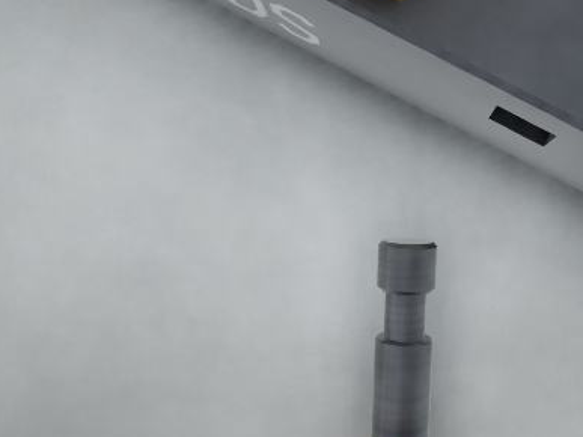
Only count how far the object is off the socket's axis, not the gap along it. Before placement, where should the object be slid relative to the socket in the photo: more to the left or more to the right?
It should be slid more to the right.

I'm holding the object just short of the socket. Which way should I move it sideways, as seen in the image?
Right.

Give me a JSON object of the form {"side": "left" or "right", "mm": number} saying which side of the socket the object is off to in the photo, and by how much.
{"side": "left", "mm": 6.8}

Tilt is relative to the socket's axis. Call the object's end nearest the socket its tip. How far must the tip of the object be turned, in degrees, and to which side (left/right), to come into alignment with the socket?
24 degrees, right

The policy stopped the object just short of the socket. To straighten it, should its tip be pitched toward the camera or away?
Its tip should be pitched away from the camera.

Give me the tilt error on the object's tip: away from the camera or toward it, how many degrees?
Toward the camera, 11°

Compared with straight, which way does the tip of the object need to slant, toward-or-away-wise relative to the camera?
Away from the camera

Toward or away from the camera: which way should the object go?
Away from the camera

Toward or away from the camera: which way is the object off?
Toward the camera
